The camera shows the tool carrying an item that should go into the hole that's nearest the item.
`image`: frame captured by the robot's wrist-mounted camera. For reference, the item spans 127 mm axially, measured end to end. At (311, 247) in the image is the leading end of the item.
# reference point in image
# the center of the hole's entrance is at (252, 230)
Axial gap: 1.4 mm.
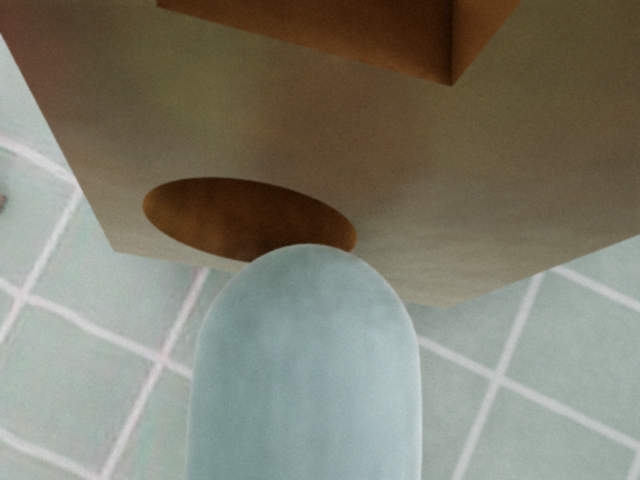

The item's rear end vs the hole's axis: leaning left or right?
right

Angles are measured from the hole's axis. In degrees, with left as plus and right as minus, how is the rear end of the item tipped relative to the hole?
-5°

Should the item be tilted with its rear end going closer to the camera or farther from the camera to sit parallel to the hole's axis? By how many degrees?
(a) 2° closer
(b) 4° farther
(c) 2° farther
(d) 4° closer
d

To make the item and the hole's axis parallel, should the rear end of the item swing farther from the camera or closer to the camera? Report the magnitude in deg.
4° closer

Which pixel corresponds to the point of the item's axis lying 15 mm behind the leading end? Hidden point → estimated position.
(307, 351)

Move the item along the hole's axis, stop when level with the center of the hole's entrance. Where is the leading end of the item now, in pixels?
(313, 238)
